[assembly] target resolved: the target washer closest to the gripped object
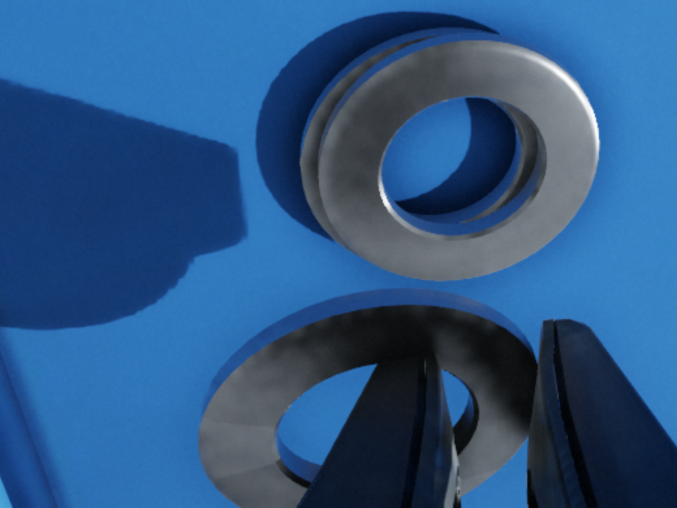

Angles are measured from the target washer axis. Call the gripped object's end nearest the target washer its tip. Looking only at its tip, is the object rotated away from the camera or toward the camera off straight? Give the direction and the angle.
Toward the camera, 7°
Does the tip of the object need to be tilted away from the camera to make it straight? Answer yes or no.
yes
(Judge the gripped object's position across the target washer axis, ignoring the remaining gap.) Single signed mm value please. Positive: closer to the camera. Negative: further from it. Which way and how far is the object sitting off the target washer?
-7.2
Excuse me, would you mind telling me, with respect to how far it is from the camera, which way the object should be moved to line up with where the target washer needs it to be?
Nearer the camera
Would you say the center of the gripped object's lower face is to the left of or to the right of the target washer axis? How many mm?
Left, 13.3 mm
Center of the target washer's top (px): (464, 170)
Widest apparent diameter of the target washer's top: 287 px
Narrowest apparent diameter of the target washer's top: 234 px
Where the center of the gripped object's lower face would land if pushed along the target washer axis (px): (352, 255)
